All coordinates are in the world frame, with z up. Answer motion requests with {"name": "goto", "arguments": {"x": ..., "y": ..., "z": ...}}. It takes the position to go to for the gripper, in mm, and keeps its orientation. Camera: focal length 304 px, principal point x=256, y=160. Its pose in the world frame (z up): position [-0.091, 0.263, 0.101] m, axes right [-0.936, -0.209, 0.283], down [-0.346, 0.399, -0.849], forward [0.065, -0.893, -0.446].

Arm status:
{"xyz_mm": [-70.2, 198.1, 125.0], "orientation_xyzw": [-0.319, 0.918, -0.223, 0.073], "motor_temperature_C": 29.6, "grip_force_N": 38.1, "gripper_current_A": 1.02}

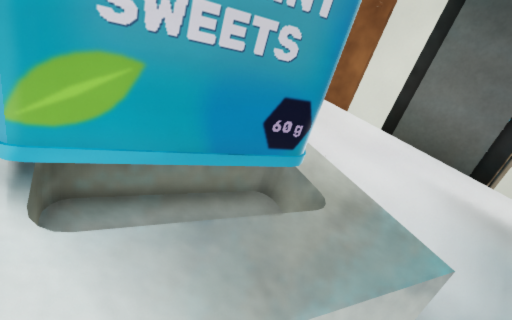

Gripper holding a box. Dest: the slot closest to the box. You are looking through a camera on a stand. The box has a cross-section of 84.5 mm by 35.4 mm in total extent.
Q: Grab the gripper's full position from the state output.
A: [-70.2, 198.1, 125.0]
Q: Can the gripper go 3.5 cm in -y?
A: {"name": "goto", "arguments": {"x": -70.2, "y": 163.1, "z": 125.0}}
